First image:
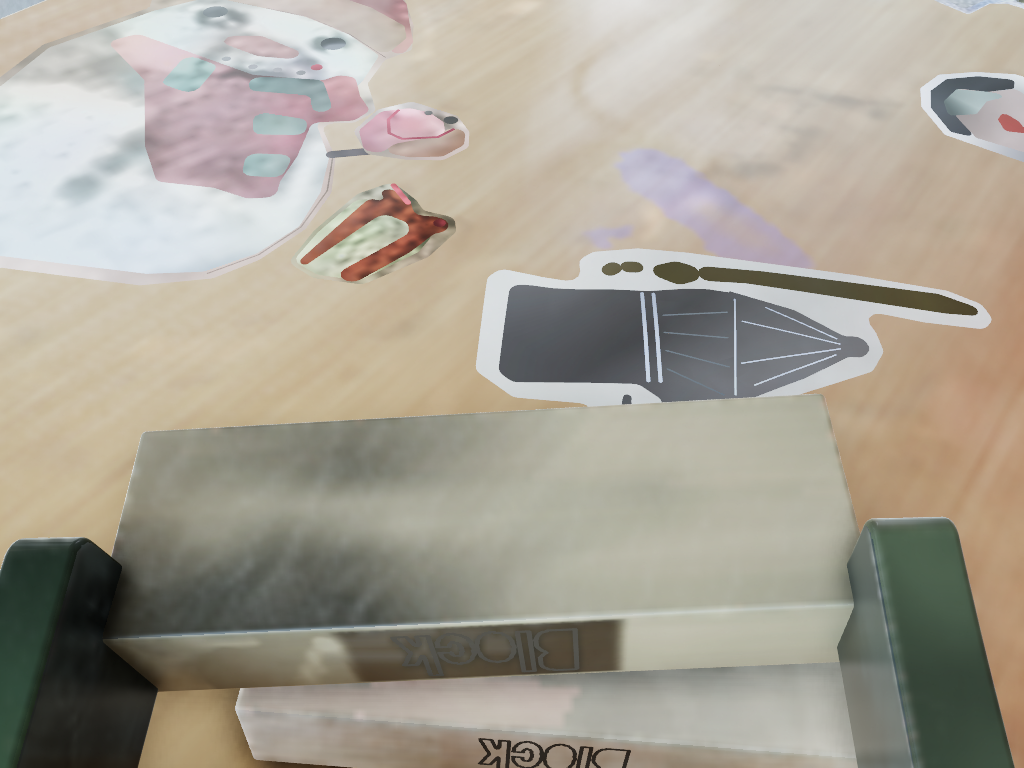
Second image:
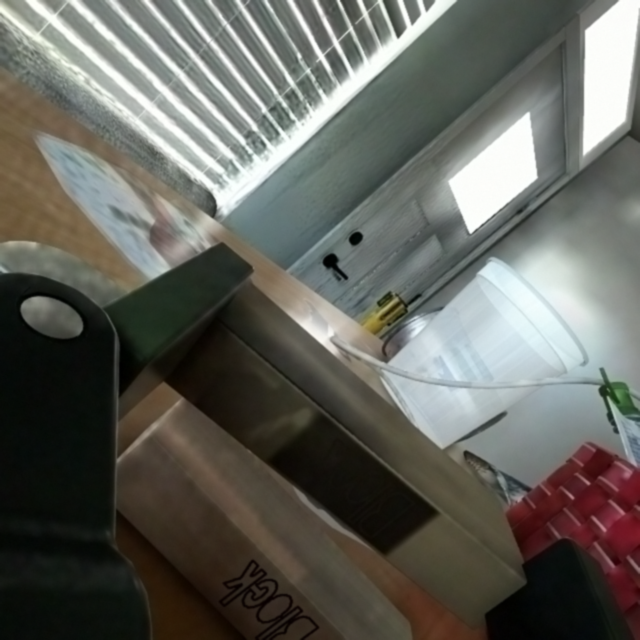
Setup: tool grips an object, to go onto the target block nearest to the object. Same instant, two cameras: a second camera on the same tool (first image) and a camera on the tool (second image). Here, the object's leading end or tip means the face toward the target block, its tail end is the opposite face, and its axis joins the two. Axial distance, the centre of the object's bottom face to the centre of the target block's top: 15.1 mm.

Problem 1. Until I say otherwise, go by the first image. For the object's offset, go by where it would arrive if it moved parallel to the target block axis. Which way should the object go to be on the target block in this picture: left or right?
right
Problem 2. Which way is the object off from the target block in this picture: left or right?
left
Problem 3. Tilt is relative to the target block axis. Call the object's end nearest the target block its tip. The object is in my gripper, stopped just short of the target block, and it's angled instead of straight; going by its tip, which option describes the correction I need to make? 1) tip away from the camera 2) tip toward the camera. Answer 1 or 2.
2
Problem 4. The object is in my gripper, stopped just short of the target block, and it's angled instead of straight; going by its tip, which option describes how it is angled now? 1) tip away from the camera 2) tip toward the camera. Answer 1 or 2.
1
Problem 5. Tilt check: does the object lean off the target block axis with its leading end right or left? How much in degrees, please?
Right, 5 degrees
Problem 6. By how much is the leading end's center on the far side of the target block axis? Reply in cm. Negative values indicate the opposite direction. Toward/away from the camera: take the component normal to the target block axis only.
-0.07
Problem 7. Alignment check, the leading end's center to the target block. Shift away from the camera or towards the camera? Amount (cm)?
Away, 0.07 cm
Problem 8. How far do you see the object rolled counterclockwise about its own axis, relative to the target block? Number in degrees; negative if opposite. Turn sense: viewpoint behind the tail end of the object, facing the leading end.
5
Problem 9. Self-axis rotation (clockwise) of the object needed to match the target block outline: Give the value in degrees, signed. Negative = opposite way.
5
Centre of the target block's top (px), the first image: x=555, y=640
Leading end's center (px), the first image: x=489, y=573
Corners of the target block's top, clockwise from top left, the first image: x=279, y=533, x=843, y=577, x=878, y=764, x=229, y=712
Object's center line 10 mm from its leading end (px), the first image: x=481, y=531
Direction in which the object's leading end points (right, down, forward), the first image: [0.07, 0.60, 0.80]
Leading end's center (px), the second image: x=328, y=470
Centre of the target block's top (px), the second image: x=300, y=543
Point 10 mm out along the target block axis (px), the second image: x=337, y=514
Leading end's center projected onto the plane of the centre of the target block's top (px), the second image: x=271, y=515
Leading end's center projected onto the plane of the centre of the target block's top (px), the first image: x=487, y=639
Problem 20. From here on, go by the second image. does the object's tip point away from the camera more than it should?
yes
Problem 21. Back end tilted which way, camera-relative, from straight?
Toward the camera.
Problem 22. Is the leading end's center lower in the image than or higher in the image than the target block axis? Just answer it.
Higher
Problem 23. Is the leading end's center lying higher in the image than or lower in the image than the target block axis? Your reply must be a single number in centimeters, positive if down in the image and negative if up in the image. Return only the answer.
-0.76
